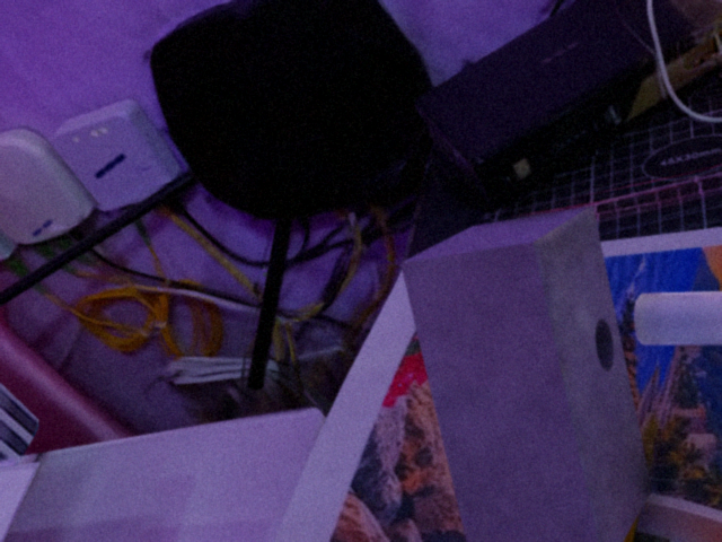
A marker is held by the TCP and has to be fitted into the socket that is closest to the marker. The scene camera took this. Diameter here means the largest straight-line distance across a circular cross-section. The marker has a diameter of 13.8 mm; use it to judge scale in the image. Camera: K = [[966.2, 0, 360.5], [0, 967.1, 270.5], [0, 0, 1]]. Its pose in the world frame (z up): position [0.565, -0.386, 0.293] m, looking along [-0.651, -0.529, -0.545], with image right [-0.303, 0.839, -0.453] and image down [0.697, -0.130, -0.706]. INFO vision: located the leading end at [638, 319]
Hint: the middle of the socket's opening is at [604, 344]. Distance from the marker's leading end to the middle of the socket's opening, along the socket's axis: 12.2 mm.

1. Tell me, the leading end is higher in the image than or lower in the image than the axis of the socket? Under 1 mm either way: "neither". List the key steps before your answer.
Leading end at [638, 319], socket at [604, 344]
Gap along the axis ≈ 12.2 mm
Pushed straight in, it lands at [594, 323]
Its miss has a component of 22.1 px up in the image
Scale that way ≈ 3.61 px/mm
Offset = 22.1 / 3.61 = 6.1 mm
Answer: higher
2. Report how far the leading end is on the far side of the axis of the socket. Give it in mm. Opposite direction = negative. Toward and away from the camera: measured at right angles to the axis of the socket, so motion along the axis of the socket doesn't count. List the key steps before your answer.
Leading end at [638, 319], socket at [604, 344]
Gap along the axis ≈ 12.2 mm
Pushed straight in, it lands at [594, 323]
Its miss has a component of 7.8 px towards the camera
Scale that way ≈ 1.18 px/mm
Offset = 7.8 / 1.18 = 6.6 mm
Answer: -6.6
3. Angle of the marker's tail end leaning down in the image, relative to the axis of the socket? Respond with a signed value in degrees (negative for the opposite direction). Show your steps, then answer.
Leading end at [638, 319]
10 mm back along its center line: [676, 318]
If it were straight, that would be at [675, 315]
The difference has a component of 3.2 px down in the image
At about 3.81 px/mm, that's 3.2 / 3.81 = 0.8 mm
Its tail end leans asin(0.8 / 10) = 5° that way, so its leading end points up in the image
Answer: 5
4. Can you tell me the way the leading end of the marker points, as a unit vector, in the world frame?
[0.00, -0.99, 0.12]
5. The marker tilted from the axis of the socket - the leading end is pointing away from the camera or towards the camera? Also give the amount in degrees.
towards, 5°
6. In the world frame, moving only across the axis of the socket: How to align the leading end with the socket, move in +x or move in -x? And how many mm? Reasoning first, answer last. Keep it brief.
Move down in the image ≈ 6.1 mm, along [0.72, 0.00, -0.70]
Move away from the camera ≈ 6.6 mm, along [-0.70, 0.00, -0.72]
x: 6.1 × 0.72 + 6.6 × -0.7 = -0.2 mm
Answer: -x, 0.2 mm
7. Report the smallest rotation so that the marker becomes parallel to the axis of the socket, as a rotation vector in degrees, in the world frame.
[7, 0, 0]
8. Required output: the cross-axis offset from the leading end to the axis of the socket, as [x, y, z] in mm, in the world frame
[-0.2, 0.0, -9.0]
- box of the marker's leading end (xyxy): [632, 293, 643, 344]
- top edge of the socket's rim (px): [601, 318]
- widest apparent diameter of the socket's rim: 54 px
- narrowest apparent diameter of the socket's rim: 17 px
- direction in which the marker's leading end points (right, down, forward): [-0.89, 0.04, 0.46]
